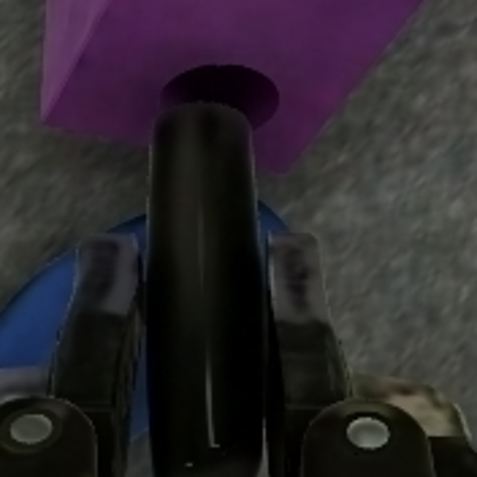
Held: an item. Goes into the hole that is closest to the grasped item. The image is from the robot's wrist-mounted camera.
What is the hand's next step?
Tilt the item's back end 2° right and 5° towards the camera, pivoting on its leading end. Move the item 2.8 mm right and 2.4 mm away from the camera. Then push it straight in.

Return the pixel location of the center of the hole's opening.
[218, 102]

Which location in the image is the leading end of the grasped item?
[201, 126]

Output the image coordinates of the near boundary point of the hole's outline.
[216, 64]

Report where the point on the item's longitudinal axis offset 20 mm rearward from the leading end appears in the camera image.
[202, 255]

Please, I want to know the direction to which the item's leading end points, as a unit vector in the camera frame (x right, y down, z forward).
[-0.03, -0.80, 0.60]

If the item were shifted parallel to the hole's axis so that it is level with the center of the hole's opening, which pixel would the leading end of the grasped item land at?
[199, 93]

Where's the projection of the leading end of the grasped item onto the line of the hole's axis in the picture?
[221, 135]

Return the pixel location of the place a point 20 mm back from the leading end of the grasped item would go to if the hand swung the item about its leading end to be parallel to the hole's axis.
[207, 248]

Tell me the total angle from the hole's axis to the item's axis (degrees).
6°
